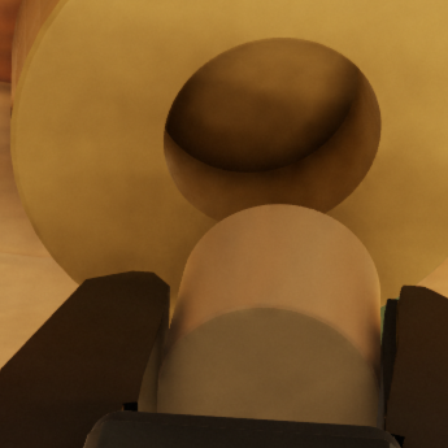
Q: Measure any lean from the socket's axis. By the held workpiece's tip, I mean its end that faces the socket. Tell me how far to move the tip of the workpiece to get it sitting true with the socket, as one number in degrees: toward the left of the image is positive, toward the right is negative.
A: 11°
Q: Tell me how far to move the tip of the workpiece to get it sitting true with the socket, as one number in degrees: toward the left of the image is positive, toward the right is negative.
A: 11°
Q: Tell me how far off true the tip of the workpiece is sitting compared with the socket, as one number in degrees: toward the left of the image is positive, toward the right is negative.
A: -11°
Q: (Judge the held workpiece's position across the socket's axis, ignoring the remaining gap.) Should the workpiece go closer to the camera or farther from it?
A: Closer
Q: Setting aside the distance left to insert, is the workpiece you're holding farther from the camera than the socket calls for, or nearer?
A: Farther
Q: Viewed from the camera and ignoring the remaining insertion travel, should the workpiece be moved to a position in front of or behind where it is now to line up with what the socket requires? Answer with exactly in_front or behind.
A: in_front
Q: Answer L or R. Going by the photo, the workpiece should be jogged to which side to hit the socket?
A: R
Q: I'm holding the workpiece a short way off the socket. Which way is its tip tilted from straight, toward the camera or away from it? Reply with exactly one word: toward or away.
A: away
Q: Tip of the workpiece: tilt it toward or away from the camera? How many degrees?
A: Toward, 9°
